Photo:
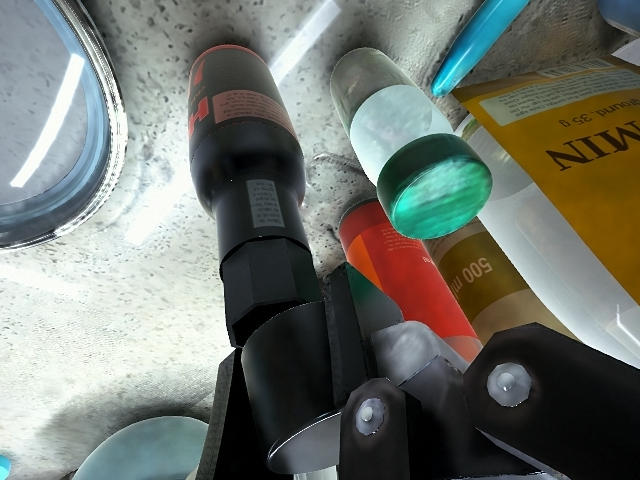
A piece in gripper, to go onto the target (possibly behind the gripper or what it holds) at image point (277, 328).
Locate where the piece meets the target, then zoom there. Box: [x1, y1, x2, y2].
[90, 160, 410, 480]
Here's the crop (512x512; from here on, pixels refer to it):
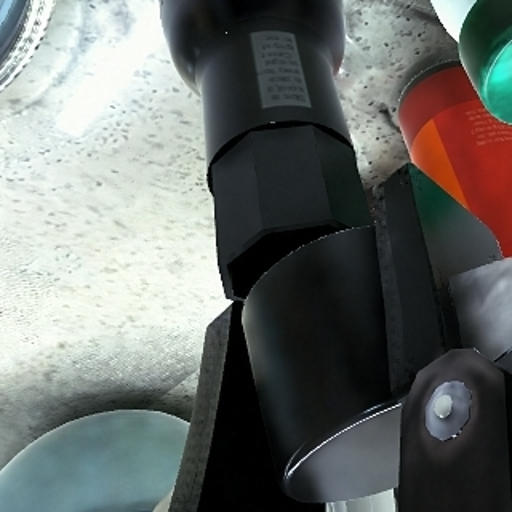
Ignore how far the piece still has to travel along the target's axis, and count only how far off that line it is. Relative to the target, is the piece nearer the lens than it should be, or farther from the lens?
Nearer
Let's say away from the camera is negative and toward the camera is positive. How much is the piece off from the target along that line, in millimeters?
+4 mm
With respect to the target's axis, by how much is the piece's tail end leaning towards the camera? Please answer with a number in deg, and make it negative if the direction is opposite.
+2
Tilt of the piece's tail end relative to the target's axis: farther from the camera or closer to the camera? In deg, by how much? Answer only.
2° closer
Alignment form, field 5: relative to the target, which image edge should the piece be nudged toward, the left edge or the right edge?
Left edge
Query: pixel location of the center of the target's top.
(299, 269)
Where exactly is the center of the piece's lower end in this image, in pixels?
(345, 293)
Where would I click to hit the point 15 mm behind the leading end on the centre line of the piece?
(373, 380)
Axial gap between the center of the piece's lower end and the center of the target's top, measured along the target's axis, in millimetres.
9 mm
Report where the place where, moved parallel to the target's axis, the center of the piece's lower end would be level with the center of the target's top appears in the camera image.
(336, 248)
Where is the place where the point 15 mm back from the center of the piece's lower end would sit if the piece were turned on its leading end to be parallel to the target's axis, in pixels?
(365, 384)
